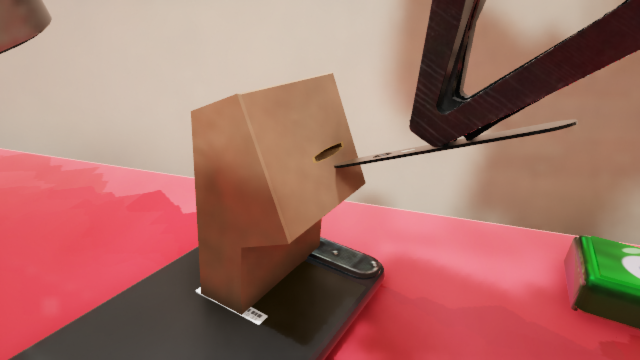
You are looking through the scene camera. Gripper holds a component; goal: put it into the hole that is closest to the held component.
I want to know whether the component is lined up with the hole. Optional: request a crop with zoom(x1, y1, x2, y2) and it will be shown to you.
zoom(230, 40, 530, 340)
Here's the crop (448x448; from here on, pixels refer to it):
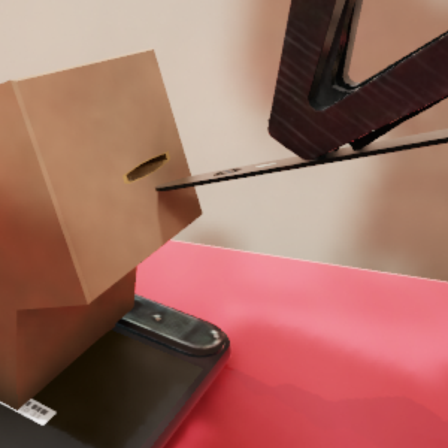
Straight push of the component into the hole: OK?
Not yet. Shift the component 5.0 mm toward the top of the picture and 3.2 mm toward the viewer. Then slide it straight in.
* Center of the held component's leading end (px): (161, 186)
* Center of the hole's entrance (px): (148, 167)
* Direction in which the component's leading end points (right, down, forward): [-0.81, 0.13, 0.57]
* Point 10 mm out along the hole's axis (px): (184, 159)
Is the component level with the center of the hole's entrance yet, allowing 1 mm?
Yes
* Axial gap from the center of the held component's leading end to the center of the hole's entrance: 0.6 mm
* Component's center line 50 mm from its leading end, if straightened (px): (378, 143)
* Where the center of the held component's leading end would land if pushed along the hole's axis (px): (159, 186)
